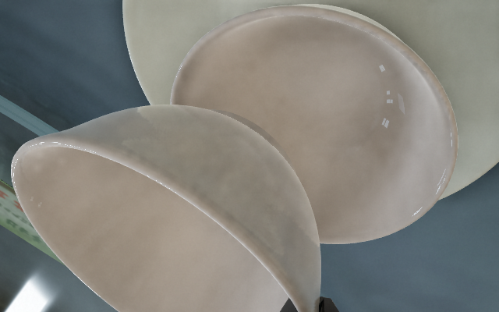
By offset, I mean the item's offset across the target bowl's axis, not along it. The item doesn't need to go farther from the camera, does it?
No, it doesn't.
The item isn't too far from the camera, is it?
Yes, it is.
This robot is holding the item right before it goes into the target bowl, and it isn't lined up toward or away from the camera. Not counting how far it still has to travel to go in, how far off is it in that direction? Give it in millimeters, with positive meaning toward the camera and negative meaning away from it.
-8.7 mm
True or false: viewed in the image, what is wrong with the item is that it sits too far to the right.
False
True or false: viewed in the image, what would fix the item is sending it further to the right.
True
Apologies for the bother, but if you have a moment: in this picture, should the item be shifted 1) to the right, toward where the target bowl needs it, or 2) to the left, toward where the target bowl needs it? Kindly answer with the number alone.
1
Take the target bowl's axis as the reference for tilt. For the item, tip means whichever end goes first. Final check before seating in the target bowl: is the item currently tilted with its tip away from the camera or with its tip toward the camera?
It is tilted with its tip 9° toward the camera.
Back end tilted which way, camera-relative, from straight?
Away from the camera.
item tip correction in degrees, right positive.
-9
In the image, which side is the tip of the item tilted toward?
Right
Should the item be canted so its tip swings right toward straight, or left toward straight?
Left
